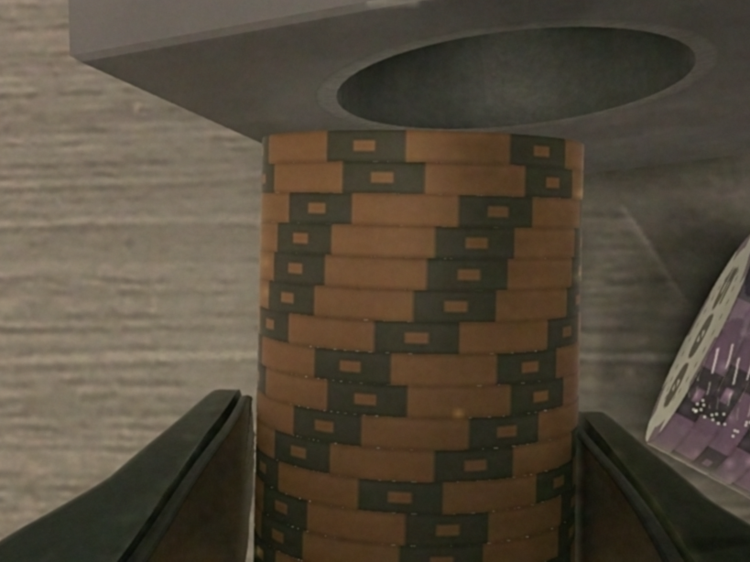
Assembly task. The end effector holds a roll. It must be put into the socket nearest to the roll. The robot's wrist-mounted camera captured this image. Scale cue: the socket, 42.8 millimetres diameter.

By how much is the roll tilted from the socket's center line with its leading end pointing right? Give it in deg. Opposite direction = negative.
+6
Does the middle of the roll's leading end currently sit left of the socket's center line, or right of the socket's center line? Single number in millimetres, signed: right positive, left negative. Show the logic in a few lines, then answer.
Leading end at (422, 142), socket at (512, 86)
Gap along the axis ≈ 5.5 mm
Pushed straight in, it lands at (418, 98)
Its miss has a component of 94.7 px left
Scale that way ≈ 8.19 px/mm
Offset = 94.7 / 8.19 = 11.6 mm
Answer: -11.6
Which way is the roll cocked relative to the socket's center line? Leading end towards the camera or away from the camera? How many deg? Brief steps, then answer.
If it were straight, the roll would be seen about 78° from end-on
It's seen about 86° from end-on
Its back end leans 86 - 78 = 8° away from the camera, so its leading end points towards the camera
Answer: 8 deg towards
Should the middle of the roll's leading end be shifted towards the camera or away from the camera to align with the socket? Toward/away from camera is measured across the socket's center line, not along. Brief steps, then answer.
Leading end at (422, 142), socket at (512, 86)
Gap along the axis ≈ 5.5 mm
Pushed straight in, it lands at (418, 98)
Its miss has a component of 3.7 px away from the camera
Scale that way ≈ 2.12 px/mm
Offset = 3.7 / 2.12 = 1.7 mm
Answer: towards
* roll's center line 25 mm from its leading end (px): (417, 345)
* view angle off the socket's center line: 75 deg
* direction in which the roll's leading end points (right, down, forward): [0.02, -1.00, 0.00]
